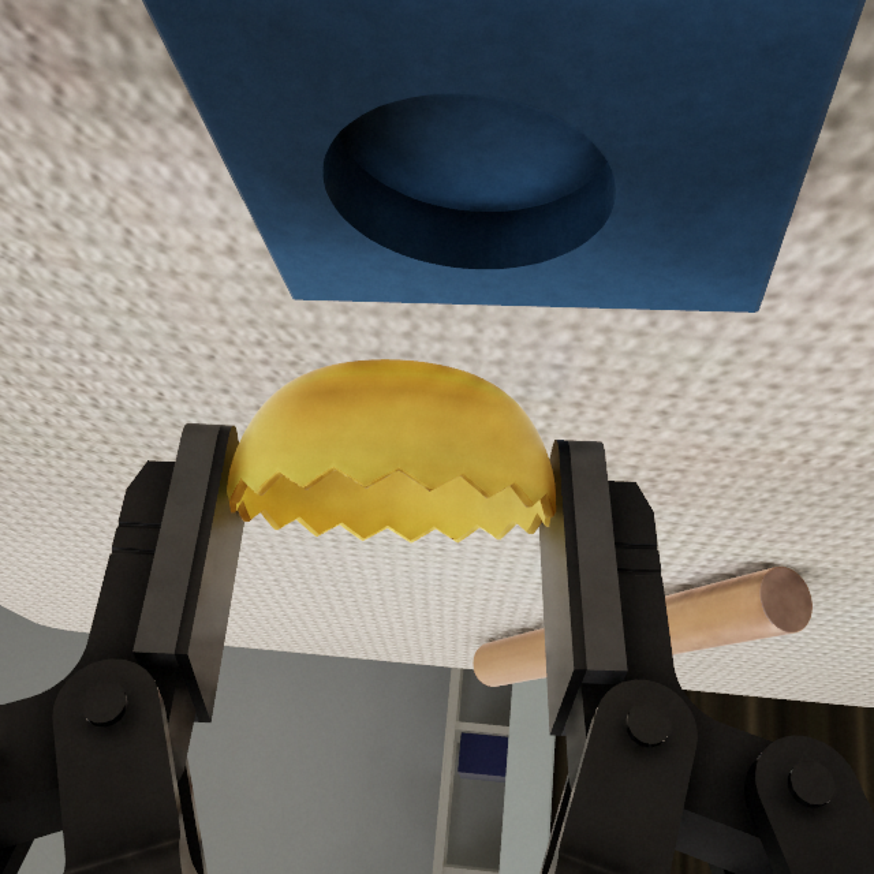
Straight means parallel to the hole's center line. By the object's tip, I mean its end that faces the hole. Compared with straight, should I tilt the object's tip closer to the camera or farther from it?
Farther from the camera.
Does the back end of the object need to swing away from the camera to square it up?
No
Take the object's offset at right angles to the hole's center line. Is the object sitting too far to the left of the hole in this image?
Yes
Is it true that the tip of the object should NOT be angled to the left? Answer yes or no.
yes
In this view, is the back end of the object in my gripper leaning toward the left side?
No
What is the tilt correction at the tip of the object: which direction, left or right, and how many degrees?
Right, 4.2°
